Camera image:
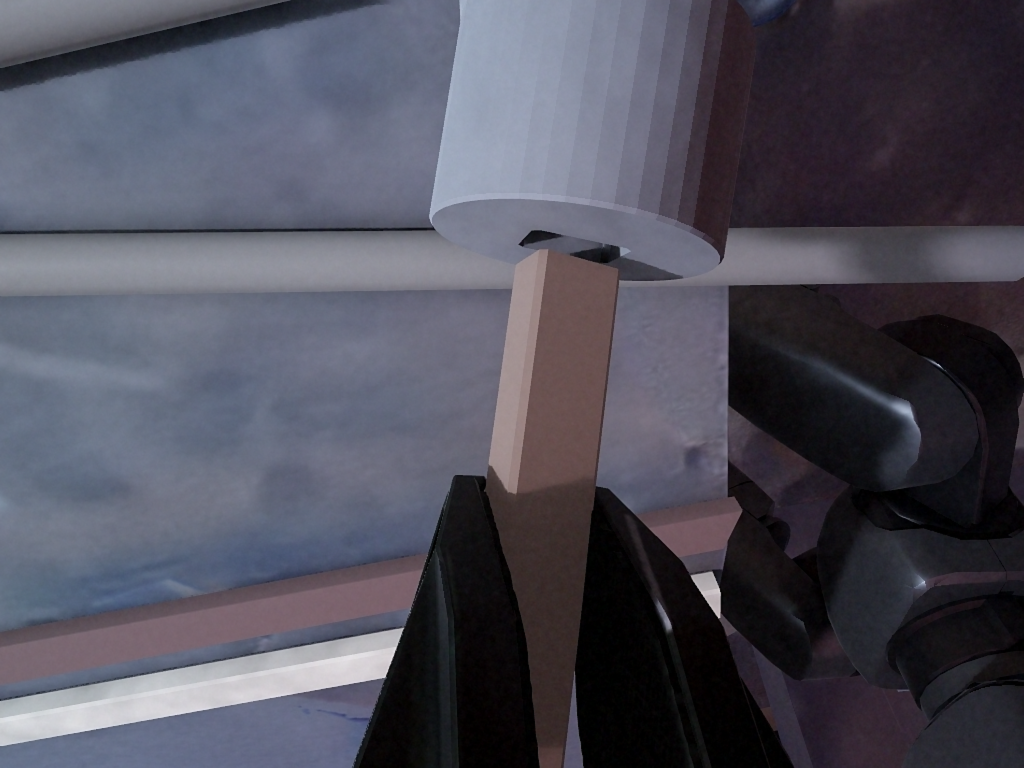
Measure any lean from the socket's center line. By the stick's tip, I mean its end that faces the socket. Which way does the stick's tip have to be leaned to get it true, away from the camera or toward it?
Toward

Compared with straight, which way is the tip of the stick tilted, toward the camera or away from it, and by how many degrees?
Away from the camera, 7°

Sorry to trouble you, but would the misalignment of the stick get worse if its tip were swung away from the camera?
Yes

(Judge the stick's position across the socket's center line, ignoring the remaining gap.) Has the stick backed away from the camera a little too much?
Yes

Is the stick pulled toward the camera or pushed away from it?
pushed

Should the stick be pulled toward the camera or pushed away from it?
pulled

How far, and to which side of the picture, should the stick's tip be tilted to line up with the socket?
2° to the right

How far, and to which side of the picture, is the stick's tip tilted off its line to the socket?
2° to the left

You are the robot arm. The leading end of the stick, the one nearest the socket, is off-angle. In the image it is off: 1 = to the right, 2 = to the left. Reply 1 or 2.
2

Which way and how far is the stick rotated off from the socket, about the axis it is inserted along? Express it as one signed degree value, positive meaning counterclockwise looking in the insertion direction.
-11°

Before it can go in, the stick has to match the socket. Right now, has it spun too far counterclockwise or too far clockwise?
clockwise
